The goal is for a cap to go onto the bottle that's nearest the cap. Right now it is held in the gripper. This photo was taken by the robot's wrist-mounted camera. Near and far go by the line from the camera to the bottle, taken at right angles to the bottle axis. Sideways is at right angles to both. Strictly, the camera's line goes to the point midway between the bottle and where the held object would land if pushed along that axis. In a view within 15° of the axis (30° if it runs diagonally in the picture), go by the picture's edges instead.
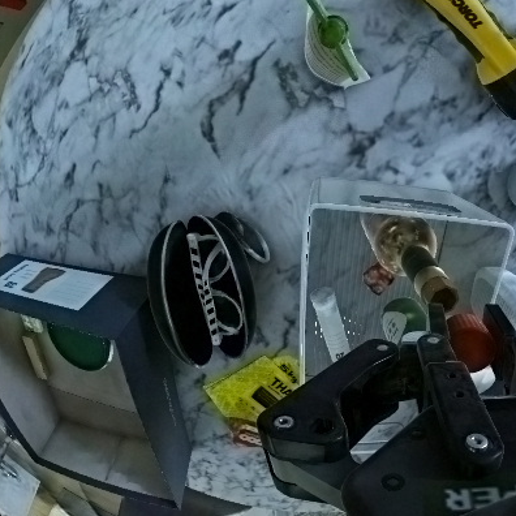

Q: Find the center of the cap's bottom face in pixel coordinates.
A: (462,334)
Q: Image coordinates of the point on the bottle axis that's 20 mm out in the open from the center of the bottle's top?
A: (456,319)
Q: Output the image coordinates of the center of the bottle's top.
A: (443,300)
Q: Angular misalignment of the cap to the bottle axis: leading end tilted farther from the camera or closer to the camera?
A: farther
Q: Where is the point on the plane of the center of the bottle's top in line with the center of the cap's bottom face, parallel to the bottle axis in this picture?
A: (441,302)
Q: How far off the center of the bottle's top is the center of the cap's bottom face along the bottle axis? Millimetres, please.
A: 32 mm
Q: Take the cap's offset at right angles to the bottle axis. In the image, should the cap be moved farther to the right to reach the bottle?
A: Yes
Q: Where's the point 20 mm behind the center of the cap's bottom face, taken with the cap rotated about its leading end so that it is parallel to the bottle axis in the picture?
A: (479,360)
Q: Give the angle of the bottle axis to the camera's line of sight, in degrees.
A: 36 deg
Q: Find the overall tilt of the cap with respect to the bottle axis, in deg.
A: 17 deg
